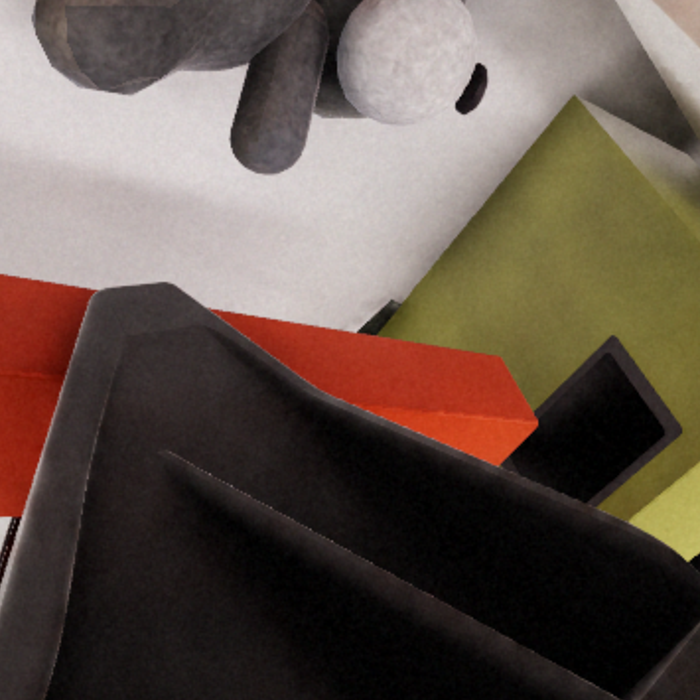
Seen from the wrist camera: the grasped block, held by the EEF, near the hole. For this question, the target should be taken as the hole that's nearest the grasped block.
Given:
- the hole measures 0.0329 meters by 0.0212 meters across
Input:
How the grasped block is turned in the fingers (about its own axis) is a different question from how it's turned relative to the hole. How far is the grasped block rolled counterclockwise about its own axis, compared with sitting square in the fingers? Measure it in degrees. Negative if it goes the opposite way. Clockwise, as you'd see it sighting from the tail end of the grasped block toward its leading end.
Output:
-7
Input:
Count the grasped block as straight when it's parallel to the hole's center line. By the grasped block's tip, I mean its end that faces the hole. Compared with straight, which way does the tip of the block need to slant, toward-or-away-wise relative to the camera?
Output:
Away from the camera
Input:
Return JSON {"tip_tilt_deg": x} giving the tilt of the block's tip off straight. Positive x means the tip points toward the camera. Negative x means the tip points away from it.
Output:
{"tip_tilt_deg": 3}
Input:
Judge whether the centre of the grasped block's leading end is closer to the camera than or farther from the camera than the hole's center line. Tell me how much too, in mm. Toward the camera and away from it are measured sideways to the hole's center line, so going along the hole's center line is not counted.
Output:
2 mm farther
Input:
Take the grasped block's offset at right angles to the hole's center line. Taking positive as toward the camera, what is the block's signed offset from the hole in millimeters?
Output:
-2 mm
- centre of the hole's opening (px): [580, 442]
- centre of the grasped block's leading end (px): [474, 437]
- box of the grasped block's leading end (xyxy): [416, 354, 542, 516]
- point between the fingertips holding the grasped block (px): [91, 387]
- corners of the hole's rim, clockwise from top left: [505, 450], [608, 350], [667, 433], [553, 531]
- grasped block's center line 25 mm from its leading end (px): [367, 429]
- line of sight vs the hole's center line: 35°
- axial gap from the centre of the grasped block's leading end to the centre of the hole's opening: 31 mm
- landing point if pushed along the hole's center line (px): [573, 444]
